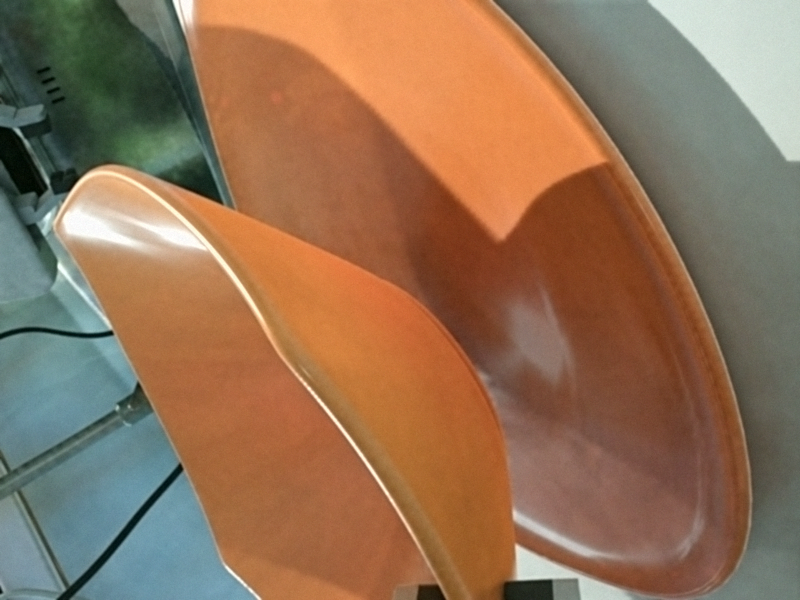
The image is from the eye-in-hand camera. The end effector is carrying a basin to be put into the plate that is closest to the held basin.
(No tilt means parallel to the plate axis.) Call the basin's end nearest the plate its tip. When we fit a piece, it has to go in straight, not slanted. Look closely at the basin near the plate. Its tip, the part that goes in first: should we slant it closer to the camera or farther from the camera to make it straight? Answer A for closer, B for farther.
A
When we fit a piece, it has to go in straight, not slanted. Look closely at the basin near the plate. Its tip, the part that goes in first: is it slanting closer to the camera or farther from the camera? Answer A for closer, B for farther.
B
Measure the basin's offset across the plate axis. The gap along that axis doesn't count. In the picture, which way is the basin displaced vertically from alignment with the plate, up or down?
Down
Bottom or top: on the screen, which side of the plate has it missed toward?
bottom
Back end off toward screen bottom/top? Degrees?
Toward screen top, 3°
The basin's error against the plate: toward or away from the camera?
Toward
